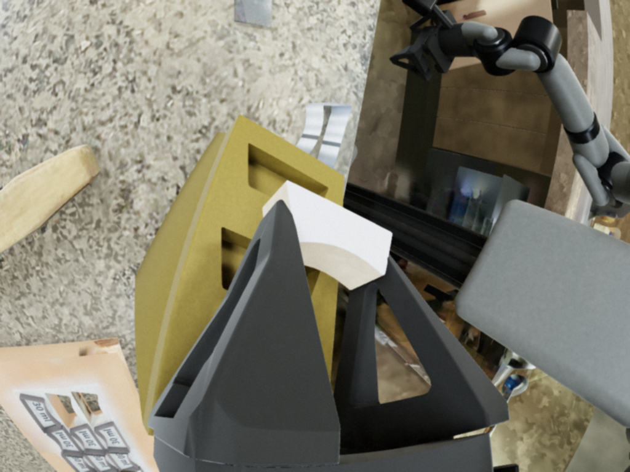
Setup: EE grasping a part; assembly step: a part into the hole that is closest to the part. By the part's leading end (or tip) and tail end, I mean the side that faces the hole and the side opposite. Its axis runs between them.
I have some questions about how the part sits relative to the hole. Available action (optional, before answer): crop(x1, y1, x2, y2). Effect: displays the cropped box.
crop(220, 160, 440, 380)
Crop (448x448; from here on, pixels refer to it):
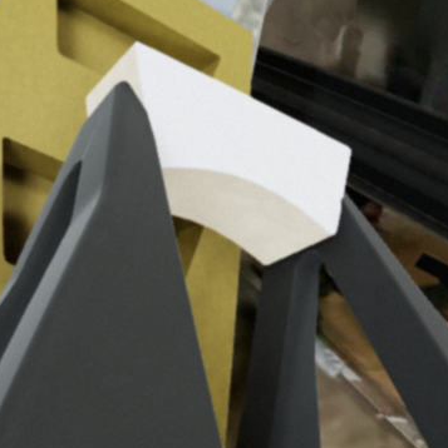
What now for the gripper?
Swing the part's tail end 5° down in the image, pivoting on its leading end. Shift the part 6.1 mm closer to the camera. Then guide it straight in.
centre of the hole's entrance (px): [102, 234]
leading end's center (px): [193, 190]
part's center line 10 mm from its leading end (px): [226, 168]
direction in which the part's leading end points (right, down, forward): [-0.56, 0.42, 0.71]
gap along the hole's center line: 24.6 mm
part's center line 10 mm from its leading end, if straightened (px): [228, 172]
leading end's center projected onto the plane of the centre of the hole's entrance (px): [123, 224]
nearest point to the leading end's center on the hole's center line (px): [171, 201]
